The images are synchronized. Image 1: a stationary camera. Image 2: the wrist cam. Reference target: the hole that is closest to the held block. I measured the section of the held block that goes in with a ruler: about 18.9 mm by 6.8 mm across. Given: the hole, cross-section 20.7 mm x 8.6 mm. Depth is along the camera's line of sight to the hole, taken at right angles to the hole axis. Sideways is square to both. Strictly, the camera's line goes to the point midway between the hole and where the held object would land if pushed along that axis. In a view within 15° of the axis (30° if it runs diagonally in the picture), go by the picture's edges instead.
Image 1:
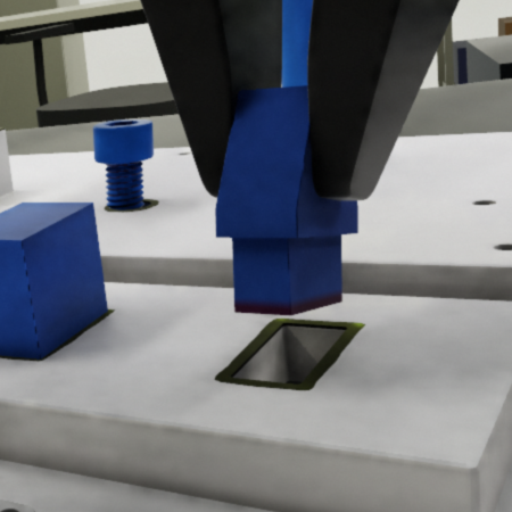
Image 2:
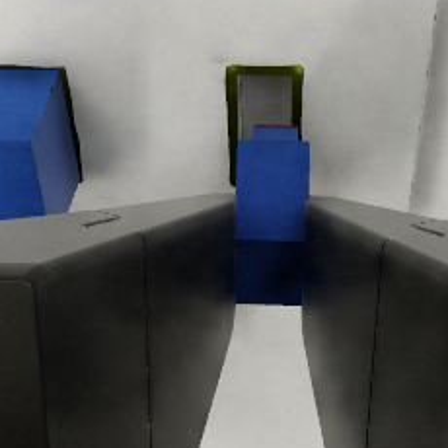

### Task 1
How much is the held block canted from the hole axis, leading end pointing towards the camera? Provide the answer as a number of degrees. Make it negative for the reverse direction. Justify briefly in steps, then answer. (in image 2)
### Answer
Leading end at [273, 180]
20 mm back along its center line: [269, 247]
If it were straight, that would be at [269, 273]
The difference has a component of 23.5 px nearer to the camera
At about 5.32 px/mm, that's 23.5 / 5.32 = 4.4 mm
Its rear end leans asin(4.4 / 20) = 13° that way, so its leading end points further from the camera
=> -13
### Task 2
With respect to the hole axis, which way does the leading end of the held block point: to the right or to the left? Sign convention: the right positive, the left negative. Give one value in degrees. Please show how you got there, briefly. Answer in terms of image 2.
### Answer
Leading end at [273, 180]
20 mm back along its center line: [269, 247]
If it were straight, that would be at [269, 273]
The difference has a component of 1.4 px to the left
At about 7.42 px/mm, that's 1.4 / 7.42 = 0.2 mm
Its rear end leans asin(0.2 / 20) = 1° that way, so its leading end points to the right
=> 1
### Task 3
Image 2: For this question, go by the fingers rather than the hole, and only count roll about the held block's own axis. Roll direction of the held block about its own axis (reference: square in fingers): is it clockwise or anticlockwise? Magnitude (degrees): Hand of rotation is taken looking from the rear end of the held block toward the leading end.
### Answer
Clockwise, 1°
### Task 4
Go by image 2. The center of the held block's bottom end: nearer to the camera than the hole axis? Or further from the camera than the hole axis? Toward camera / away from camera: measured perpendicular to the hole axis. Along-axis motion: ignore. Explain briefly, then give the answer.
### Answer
Image 2: leading end at [273, 180], hole at [264, 130]
Image 1: leading end at [289, 307], hole at [290, 351]
Let g be the gap along the axis, d the offset away from image 2's camera, and s the offset to the right in image 2
s ≈ 1.9 mm
In image 2 it looks 7.6 mm out along the axis: 0.59 g + 0.81 d - 0.01 s = 7.6
In image 1 it looks 5.3 mm out along the axis: 0.93 g - 0.33 d - 0.13 s = 5.3
Solving: g = 7.4 mm, d = 4.0 mm
=> Further
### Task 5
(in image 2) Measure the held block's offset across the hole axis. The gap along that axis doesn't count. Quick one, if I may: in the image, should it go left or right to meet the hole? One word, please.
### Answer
left
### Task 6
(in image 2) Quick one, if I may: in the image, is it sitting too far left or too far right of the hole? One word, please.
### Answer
right
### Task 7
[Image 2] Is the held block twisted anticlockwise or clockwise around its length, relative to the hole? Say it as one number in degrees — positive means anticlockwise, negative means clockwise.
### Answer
-1
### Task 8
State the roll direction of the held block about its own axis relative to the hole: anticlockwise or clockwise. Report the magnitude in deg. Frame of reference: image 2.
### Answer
Clockwise, 1°
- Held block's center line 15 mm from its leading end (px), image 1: [288, 184]
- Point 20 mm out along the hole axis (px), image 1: [278, 199]
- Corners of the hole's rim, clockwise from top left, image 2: [236, 74], [292, 75], [290, 181], [238, 180]
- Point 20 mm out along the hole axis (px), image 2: [259, 214]
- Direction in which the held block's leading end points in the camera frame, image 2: [0.00, -0.43, 0.90]
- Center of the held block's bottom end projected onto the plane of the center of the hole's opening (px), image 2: [274, 151]
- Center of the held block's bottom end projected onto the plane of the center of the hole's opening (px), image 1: [294, 364]
